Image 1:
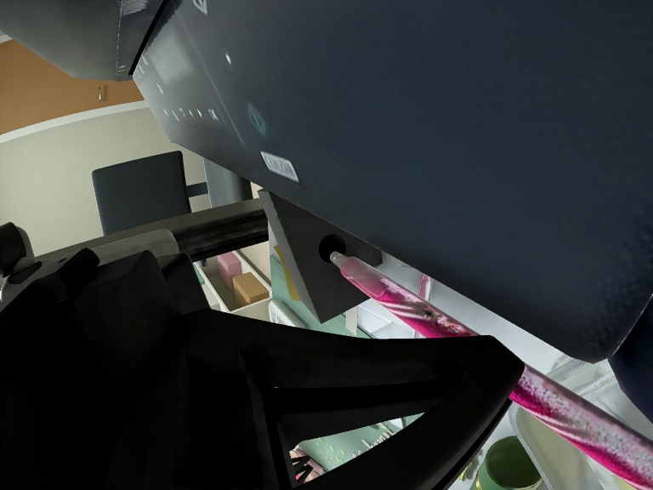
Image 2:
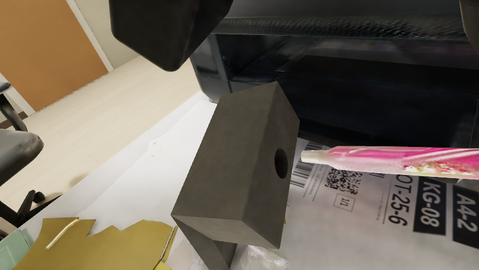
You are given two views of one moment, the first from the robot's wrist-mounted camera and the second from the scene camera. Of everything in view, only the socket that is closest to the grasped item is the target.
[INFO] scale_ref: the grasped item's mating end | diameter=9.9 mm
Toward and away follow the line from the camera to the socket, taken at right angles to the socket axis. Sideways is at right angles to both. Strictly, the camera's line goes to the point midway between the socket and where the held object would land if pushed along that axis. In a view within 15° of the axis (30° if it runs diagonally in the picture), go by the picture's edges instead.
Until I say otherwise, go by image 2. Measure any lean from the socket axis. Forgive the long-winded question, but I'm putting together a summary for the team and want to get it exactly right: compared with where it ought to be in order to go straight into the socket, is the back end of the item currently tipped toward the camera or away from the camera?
Toward
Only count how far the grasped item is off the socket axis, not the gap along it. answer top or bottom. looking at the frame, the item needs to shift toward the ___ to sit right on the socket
bottom
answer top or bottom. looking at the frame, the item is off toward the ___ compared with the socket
top
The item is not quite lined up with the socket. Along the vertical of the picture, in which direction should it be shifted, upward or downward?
Downward
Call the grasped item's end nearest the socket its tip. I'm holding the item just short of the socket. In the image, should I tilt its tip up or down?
Down
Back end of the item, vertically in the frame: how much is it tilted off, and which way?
7.0°, down
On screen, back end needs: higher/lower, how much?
Higher, 7.0°
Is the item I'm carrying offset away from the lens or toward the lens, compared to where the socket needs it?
It's offset toward the lens.
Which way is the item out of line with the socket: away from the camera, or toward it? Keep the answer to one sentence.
It is out of line toward the camera.
